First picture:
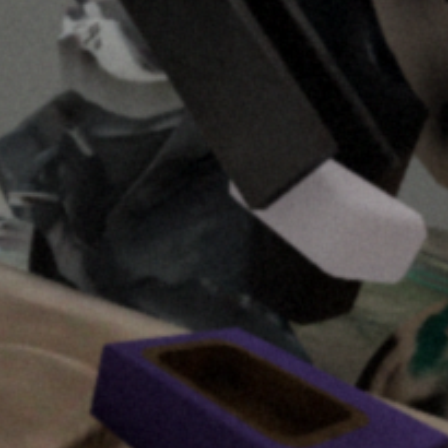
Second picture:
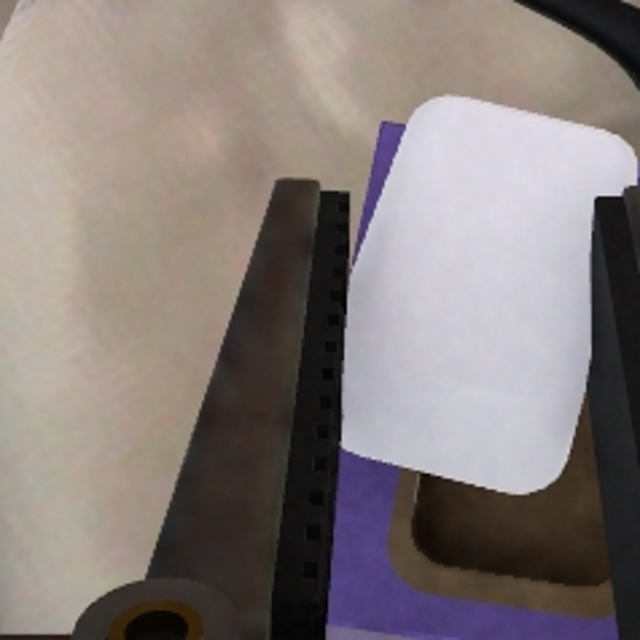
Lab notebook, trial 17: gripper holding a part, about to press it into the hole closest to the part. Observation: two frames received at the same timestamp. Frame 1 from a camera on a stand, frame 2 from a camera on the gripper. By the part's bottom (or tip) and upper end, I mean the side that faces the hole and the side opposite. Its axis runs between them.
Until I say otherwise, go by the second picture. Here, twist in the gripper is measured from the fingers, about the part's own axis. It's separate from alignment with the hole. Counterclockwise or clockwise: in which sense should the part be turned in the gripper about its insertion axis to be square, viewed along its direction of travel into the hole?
Counterclockwise

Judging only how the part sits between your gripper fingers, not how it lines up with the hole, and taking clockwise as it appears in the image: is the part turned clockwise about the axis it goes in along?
Yes

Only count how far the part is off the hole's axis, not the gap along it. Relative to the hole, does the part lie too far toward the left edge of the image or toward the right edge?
It lies too far toward the left edge.

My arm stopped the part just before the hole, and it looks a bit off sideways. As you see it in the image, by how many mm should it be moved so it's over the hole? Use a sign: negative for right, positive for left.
-8.4 mm

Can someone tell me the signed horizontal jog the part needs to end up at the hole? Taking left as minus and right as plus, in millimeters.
+8.4 mm

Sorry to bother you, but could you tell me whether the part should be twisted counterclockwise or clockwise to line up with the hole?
Counterclockwise

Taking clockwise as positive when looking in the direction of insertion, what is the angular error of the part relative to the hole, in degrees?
6°

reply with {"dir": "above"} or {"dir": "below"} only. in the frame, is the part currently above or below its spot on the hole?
{"dir": "above"}

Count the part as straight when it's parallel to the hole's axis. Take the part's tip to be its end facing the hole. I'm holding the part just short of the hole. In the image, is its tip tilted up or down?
Down

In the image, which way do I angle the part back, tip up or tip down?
Tip up
